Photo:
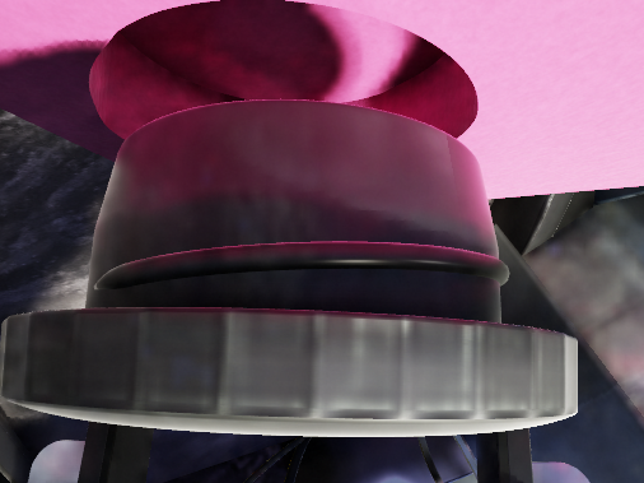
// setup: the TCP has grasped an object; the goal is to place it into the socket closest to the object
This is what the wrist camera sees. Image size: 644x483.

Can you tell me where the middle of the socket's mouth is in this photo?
[282, 123]

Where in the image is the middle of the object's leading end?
[300, 181]

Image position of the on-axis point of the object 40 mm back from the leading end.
[292, 400]

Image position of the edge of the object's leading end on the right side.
[471, 190]

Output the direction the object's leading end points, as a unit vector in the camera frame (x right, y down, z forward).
[0.03, -0.99, 0.12]

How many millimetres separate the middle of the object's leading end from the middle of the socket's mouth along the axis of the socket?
13.6 mm

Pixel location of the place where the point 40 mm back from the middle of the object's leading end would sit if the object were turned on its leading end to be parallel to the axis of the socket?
[291, 400]

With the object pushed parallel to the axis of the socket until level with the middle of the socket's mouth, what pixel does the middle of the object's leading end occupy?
[303, 111]

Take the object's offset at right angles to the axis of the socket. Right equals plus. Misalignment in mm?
3.9 mm

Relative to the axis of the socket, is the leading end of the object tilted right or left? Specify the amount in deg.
0°

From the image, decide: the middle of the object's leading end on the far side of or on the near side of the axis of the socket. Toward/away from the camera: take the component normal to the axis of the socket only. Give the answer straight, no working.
near side
